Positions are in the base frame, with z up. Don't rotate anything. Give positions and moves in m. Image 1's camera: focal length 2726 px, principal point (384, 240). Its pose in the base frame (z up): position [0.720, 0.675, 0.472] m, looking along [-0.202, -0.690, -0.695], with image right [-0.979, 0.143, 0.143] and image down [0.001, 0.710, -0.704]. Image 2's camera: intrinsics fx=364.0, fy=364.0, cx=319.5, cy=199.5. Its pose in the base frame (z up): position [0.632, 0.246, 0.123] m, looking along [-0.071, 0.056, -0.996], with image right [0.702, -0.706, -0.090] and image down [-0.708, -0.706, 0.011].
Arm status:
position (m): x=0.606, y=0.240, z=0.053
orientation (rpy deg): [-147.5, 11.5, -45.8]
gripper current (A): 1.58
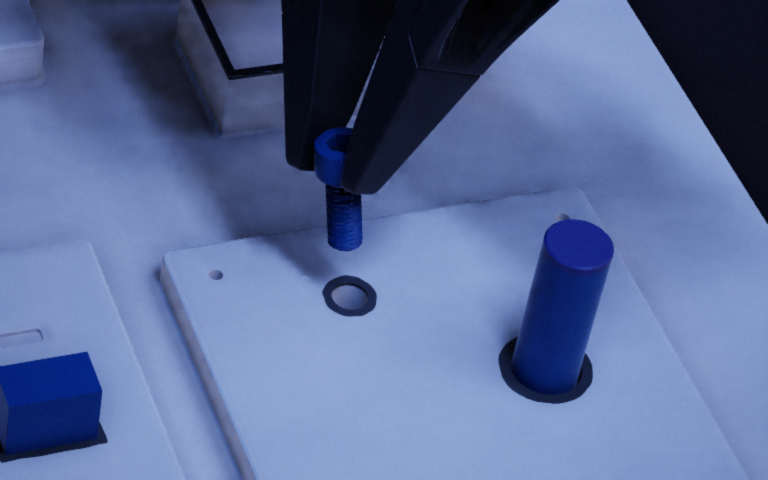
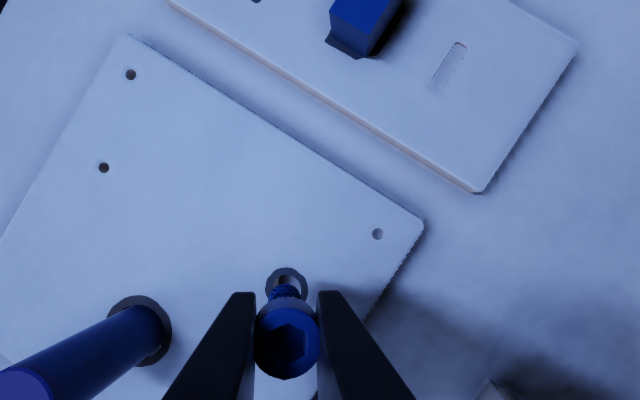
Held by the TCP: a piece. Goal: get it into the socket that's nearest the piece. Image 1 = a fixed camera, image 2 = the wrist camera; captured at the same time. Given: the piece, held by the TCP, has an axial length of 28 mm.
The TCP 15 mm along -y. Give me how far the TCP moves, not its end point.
x=0.000, y=-0.015, z=0.000
